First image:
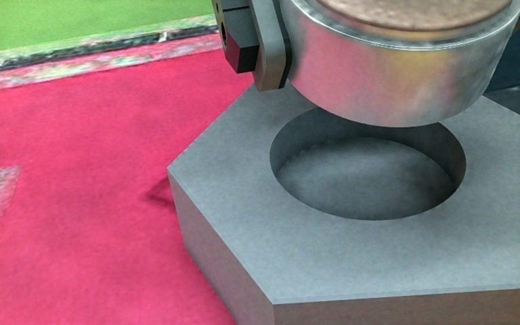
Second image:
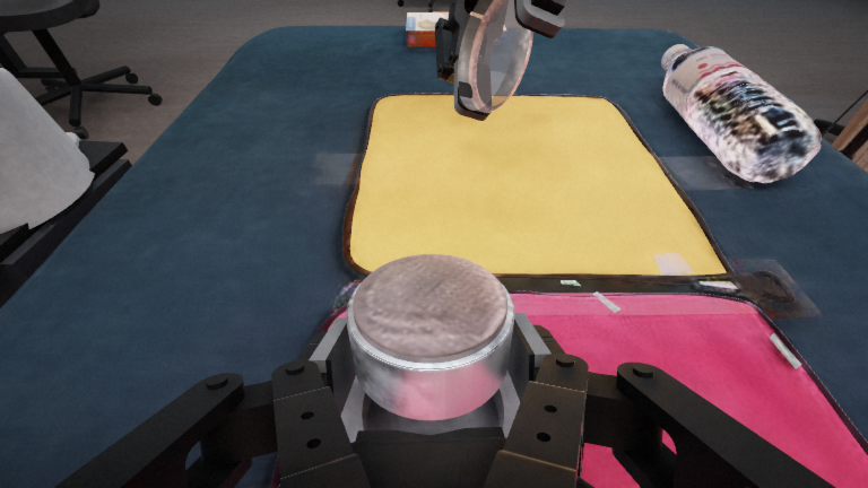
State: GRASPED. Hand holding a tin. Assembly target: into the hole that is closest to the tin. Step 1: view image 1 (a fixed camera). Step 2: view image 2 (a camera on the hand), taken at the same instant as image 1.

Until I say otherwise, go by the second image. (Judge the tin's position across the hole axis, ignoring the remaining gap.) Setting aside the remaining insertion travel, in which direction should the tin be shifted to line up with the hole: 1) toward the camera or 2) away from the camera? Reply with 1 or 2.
1
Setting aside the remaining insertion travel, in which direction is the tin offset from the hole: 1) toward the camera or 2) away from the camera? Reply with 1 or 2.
2
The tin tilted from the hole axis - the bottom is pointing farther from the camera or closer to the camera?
Closer
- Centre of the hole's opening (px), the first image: (365, 152)
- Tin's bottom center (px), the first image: (382, 50)
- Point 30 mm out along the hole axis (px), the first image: (370, 71)
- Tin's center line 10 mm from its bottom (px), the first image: (388, 20)
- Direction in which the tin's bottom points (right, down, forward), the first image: [0.00, 0.62, 0.78]
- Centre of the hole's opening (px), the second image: (433, 405)
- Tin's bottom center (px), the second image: (431, 351)
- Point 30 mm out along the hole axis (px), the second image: (433, 375)
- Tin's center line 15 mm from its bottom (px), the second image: (430, 323)
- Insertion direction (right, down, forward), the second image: [0.00, 0.70, 0.72]
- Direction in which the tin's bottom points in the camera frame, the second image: [0.01, 0.84, 0.54]
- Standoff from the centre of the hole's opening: 39 mm
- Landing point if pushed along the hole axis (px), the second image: (431, 394)
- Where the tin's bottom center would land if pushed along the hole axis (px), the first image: (373, 160)
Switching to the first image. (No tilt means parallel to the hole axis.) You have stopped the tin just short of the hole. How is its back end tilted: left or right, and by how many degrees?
Right, 6.2°
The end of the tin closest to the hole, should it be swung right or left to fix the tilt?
It should be swung right.
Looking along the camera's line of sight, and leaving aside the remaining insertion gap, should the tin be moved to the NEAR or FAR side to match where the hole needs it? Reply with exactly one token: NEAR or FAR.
FAR
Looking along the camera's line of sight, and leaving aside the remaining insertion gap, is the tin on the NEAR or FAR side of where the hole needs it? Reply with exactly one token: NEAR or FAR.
NEAR
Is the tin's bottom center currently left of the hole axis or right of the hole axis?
Right
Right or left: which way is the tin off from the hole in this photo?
It's off to the right.
